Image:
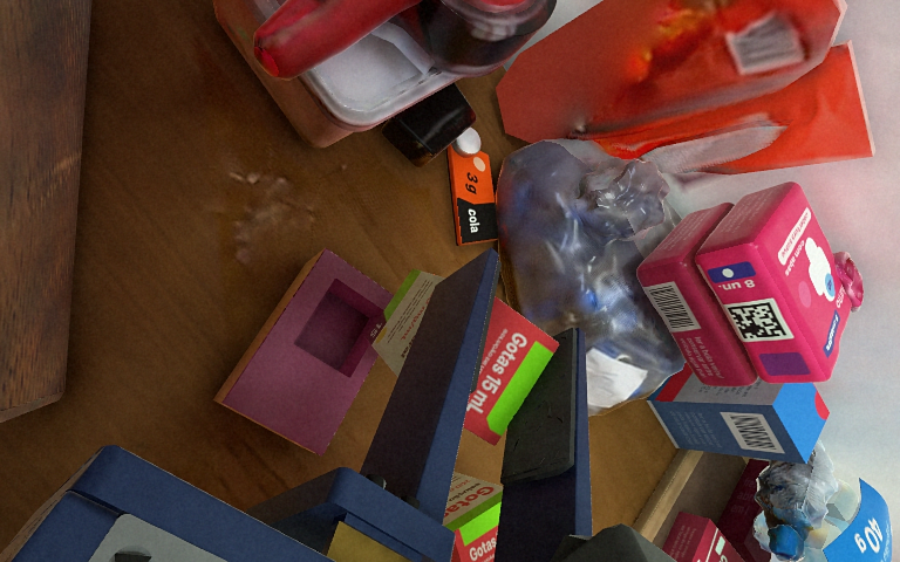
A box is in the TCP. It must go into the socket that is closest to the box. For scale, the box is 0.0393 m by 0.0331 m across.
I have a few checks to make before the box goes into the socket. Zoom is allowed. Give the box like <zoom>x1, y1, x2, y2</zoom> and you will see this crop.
<zoom>250, 120, 650, 520</zoom>
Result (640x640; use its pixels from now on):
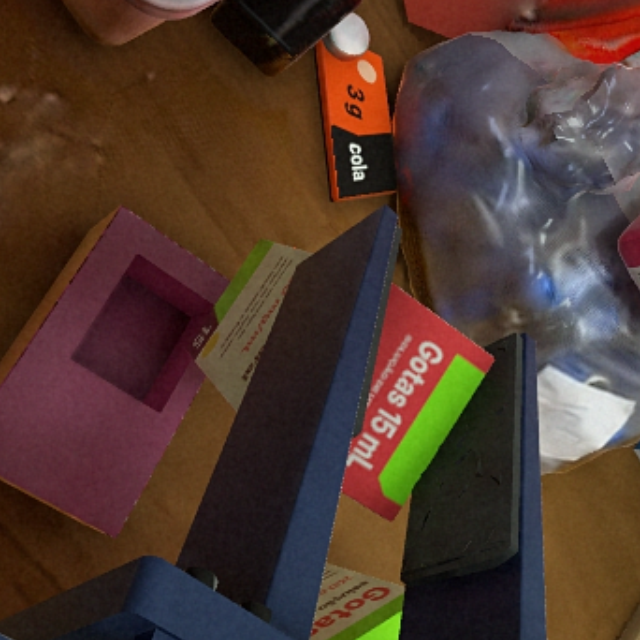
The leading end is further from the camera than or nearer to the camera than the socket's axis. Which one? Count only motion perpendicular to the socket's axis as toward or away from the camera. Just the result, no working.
further
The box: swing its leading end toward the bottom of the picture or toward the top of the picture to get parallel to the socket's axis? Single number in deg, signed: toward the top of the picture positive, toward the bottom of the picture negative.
-12.7
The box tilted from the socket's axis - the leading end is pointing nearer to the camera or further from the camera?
further
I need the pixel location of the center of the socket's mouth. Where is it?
(148, 332)
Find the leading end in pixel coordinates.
(267, 323)
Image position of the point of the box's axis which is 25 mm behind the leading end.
(292, 339)
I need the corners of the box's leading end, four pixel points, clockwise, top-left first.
(260, 237), (346, 297), (274, 406), (184, 349)
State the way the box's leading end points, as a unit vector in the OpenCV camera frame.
[-0.32, -0.10, 0.94]
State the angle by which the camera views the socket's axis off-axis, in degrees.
18.5°
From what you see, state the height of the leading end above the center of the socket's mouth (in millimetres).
37.6 mm
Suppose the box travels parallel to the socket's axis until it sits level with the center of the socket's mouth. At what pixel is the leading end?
(218, 334)
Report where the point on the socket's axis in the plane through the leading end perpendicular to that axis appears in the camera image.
(190, 320)
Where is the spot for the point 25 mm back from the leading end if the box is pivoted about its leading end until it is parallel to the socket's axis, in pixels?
(307, 313)
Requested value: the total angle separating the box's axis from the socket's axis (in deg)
18.8°
